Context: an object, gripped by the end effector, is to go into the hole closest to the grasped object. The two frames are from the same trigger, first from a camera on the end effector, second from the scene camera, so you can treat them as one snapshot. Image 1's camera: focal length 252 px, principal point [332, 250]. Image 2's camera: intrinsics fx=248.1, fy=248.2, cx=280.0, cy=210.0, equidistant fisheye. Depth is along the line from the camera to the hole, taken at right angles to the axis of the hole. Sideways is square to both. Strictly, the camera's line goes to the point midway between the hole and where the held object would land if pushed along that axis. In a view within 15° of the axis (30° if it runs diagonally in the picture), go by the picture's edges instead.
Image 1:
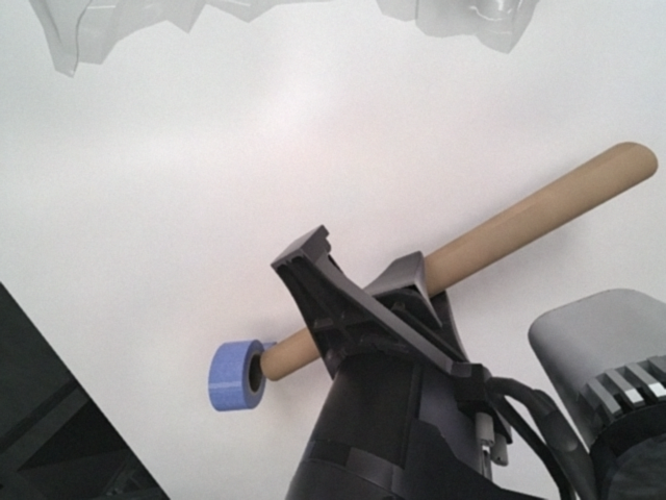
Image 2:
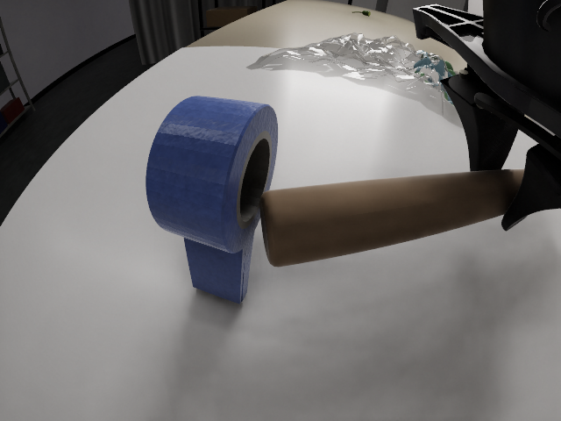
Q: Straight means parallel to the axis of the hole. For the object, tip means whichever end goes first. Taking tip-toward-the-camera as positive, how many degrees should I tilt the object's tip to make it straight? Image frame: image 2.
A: -17 degrees
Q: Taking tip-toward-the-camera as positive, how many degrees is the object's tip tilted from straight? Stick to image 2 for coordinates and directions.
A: 17 degrees
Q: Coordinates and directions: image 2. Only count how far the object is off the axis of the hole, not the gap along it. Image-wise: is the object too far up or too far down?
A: Too far down
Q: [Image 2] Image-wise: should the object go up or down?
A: Up
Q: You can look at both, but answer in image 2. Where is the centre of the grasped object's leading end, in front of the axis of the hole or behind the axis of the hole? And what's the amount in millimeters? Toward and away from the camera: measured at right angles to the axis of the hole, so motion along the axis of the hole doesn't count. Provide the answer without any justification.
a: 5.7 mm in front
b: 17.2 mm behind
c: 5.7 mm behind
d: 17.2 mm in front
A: c
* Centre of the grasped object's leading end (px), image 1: [269, 366]
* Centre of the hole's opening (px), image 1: [256, 372]
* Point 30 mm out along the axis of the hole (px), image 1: [294, 368]
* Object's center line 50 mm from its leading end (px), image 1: [318, 338]
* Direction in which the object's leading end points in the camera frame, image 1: [-0.82, 0.53, 0.22]
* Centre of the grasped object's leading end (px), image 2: [264, 230]
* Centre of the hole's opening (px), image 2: [256, 180]
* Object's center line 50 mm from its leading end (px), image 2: [391, 211]
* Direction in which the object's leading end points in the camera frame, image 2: [-0.98, 0.13, -0.15]
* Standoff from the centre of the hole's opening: 5.3 mm
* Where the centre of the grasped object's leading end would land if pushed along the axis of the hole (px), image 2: [249, 225]
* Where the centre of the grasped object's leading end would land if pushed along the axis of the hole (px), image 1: [263, 367]
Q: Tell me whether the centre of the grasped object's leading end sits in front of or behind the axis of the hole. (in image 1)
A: Behind
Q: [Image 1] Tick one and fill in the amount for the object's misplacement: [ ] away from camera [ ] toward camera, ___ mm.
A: Away from camera, 15.7 mm
